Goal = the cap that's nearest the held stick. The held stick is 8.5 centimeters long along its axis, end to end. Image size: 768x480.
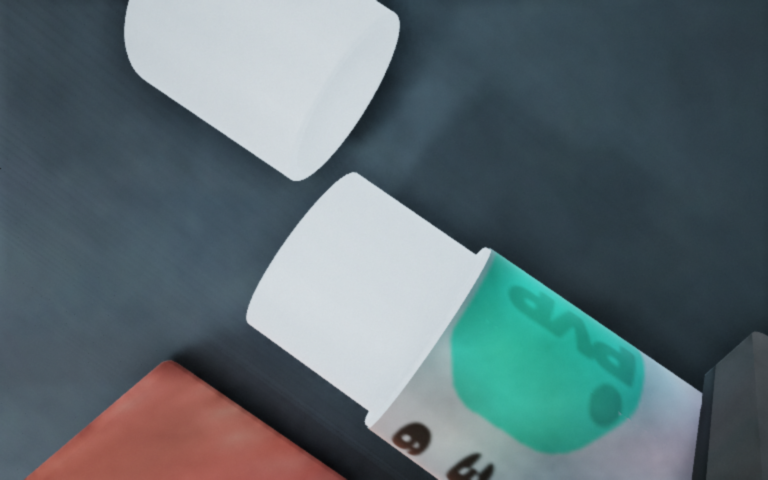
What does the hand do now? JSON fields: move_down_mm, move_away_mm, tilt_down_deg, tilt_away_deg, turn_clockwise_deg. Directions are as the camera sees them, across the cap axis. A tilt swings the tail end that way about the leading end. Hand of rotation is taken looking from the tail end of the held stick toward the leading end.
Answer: {"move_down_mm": -16.9, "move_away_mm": 7.5, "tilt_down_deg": -1, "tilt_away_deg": 1, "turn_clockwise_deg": 0}

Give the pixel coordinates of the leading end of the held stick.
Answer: [304, 247]

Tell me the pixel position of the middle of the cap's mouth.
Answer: [346, 101]

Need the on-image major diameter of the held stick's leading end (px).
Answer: 184 px

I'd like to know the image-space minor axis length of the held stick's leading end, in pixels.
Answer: 34 px

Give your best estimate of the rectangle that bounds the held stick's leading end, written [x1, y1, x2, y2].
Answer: [245, 171, 356, 323]

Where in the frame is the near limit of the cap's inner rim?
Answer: [332, 78]

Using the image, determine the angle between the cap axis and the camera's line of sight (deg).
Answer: 75.9 degrees

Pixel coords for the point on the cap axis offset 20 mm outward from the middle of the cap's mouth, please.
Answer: [483, 191]

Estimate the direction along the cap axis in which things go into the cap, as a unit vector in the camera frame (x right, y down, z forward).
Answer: [-0.83, -0.56, 0.07]

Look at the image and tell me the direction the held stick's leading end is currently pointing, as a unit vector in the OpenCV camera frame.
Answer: [-0.82, -0.57, 0.08]

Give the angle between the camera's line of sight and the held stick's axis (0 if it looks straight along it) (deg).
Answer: 79.5 degrees

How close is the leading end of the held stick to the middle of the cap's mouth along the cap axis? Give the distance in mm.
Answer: 6.9 mm

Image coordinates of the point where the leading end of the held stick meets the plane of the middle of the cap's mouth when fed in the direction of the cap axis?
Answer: [253, 212]

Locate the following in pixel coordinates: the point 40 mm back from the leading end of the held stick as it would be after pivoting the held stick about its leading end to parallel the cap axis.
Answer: [611, 458]
